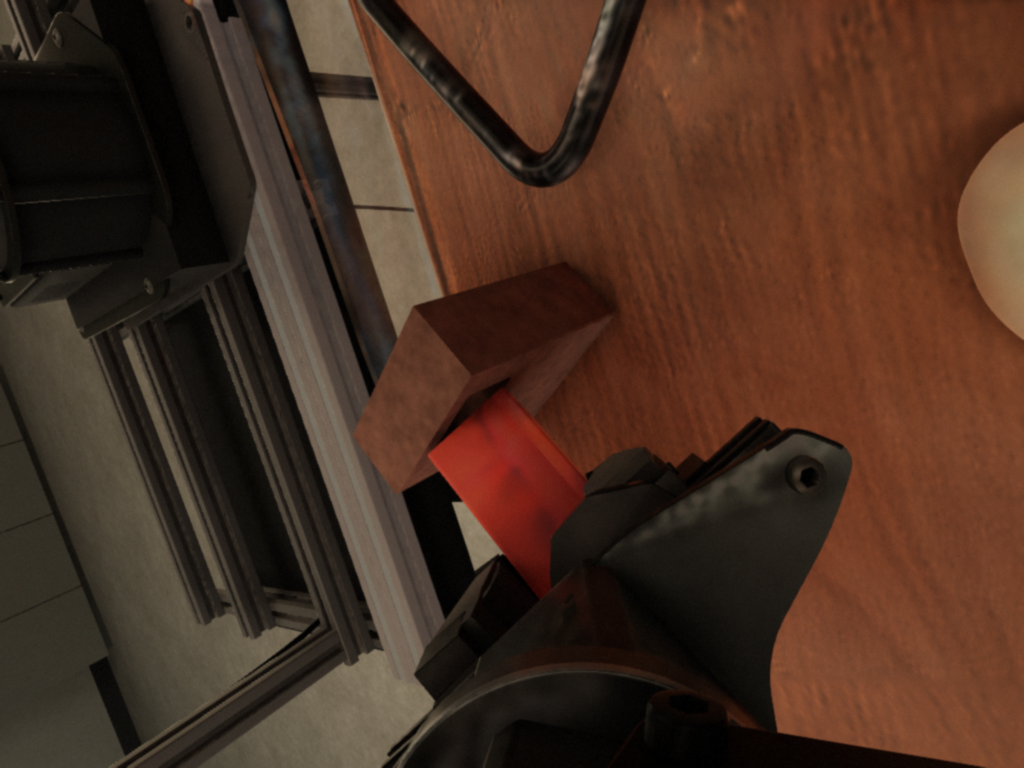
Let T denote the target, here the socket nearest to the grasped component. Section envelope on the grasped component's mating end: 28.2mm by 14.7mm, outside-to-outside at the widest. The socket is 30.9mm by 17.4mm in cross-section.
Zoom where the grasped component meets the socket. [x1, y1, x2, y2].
[390, 320, 630, 560]
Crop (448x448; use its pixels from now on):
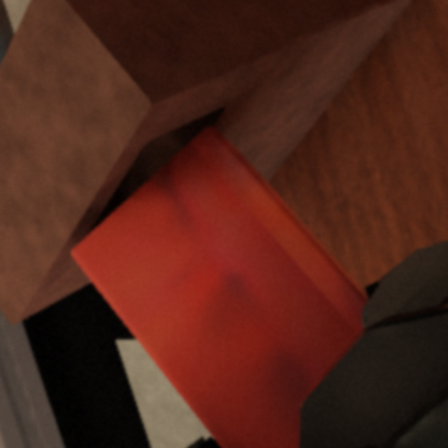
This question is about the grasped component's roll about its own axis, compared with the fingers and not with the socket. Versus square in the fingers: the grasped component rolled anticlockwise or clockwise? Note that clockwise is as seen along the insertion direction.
Clockwise
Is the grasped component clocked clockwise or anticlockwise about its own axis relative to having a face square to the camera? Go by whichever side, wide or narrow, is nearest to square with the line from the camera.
Anticlockwise
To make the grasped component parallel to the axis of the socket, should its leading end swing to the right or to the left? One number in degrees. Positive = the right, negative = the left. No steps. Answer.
-1
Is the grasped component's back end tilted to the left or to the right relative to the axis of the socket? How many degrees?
Left, 1 deg
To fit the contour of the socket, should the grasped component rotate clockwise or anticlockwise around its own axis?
Anticlockwise
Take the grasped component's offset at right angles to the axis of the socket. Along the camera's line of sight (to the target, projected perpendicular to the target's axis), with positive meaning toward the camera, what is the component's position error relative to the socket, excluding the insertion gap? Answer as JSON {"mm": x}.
{"mm": 2.6}
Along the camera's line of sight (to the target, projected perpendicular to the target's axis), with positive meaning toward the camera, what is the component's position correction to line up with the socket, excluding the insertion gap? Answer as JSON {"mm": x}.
{"mm": -2.6}
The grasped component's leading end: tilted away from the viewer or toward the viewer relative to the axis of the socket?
Away
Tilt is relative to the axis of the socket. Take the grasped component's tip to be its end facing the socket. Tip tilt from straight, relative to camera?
8° away from the camera.
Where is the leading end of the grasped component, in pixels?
(152, 195)
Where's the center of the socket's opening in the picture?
(147, 184)
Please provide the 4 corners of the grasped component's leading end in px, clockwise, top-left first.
(63, 247), (208, 121), (235, 146), (101, 263)
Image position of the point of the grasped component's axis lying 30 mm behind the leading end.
(275, 351)
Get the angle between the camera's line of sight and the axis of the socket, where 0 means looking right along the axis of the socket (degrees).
75 deg
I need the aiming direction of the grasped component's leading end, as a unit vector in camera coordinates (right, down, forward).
[-0.60, -0.70, 0.39]
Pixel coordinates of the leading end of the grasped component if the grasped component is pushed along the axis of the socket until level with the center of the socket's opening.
(142, 182)
